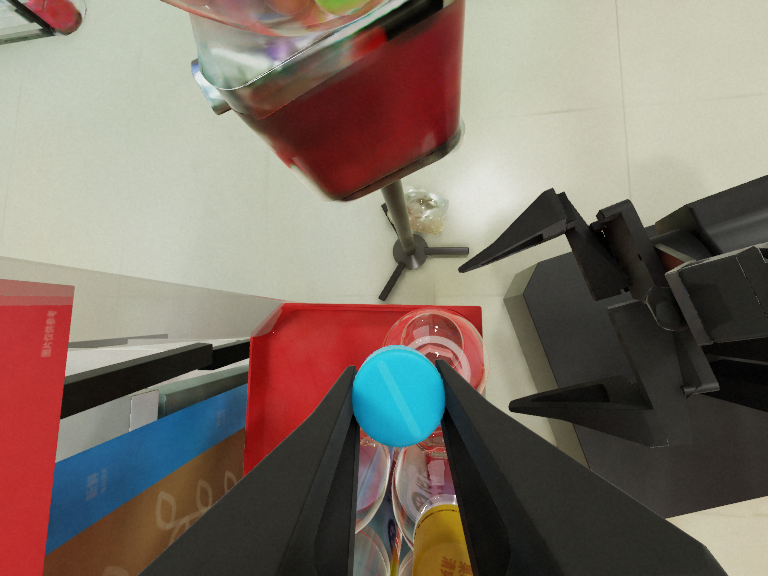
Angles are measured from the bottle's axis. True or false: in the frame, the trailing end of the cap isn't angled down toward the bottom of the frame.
True
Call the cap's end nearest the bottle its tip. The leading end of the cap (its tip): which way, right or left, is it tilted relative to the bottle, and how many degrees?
Left, 7.5°
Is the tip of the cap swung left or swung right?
It's swung left.
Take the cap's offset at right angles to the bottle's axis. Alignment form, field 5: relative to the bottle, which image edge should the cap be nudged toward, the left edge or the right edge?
Right edge
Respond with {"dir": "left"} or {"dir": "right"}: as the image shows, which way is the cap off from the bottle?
{"dir": "left"}
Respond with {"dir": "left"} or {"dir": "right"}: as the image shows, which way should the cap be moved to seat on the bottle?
{"dir": "right"}
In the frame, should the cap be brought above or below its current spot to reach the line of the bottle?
Above
